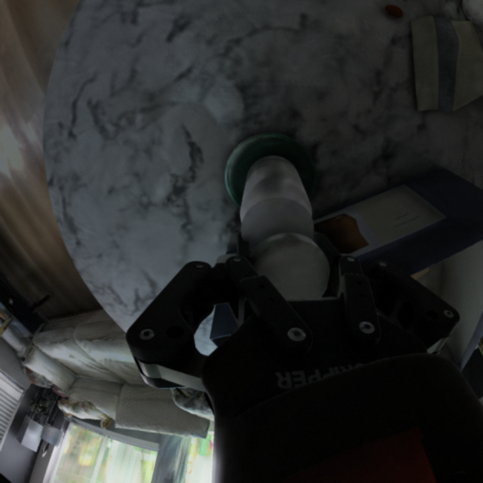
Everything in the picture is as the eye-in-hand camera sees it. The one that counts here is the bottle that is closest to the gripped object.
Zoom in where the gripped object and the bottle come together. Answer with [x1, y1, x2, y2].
[190, 150, 390, 350]
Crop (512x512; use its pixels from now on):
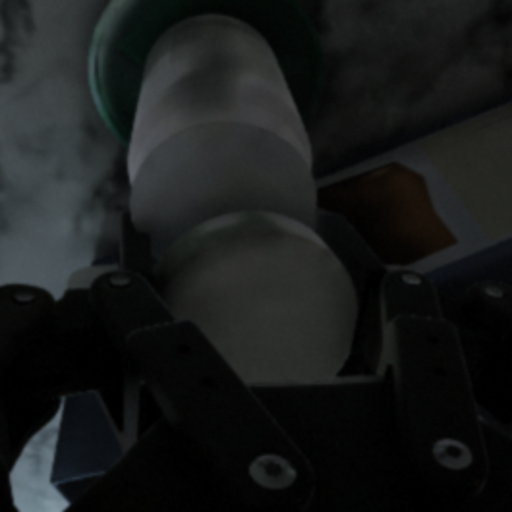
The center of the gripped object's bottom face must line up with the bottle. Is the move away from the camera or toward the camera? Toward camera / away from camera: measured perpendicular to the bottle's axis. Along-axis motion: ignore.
toward
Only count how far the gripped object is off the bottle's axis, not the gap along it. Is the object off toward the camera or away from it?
away
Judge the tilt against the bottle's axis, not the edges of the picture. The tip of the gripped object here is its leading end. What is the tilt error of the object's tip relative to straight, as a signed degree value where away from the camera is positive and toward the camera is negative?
+12.2°
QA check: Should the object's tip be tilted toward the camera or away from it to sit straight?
The tip should be tilted 12.2° toward the camera.
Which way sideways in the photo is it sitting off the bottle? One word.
right
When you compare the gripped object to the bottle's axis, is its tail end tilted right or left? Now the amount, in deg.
8.3° right
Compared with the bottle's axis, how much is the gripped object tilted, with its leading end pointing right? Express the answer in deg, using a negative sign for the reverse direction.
-8.3
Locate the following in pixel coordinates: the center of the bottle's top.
(224, 207)
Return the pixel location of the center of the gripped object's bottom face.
(244, 307)
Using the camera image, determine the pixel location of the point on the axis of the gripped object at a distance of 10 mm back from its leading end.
(253, 327)
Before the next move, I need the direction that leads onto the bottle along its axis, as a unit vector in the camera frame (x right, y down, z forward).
[0.08, -0.56, 0.83]
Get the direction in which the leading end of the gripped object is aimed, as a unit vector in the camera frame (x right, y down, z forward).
[-0.03, -0.35, 0.93]
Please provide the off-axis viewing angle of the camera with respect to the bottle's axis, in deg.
31.7
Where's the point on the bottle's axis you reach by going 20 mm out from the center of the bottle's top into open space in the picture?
(228, 259)
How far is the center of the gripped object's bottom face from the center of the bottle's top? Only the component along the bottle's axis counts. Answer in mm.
8.1 mm
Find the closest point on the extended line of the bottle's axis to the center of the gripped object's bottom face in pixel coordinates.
(225, 227)
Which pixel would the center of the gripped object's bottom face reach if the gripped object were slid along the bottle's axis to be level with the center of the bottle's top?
(242, 286)
